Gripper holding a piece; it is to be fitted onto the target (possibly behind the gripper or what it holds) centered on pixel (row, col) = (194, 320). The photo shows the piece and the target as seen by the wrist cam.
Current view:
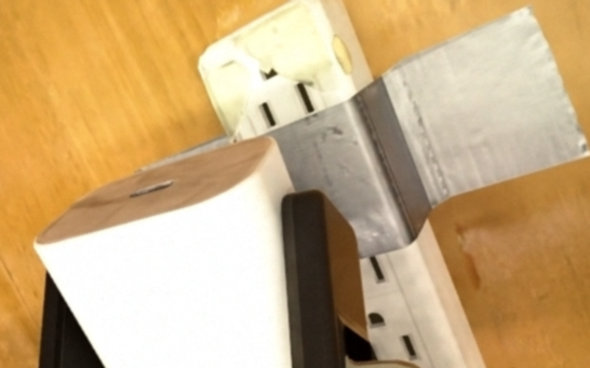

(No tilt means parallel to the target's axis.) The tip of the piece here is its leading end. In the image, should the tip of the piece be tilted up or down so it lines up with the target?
down

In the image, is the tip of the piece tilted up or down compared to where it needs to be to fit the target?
up

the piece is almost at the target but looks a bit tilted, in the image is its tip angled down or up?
its tip is angled up.

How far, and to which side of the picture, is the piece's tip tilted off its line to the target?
7.4° to the left

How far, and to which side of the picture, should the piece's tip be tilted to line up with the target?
7.4° to the right

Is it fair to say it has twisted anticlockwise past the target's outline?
No

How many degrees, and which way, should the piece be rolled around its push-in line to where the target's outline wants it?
6.2° counterclockwise.

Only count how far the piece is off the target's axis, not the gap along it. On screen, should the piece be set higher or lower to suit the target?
lower

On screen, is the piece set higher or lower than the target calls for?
higher

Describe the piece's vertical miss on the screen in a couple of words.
Too far up
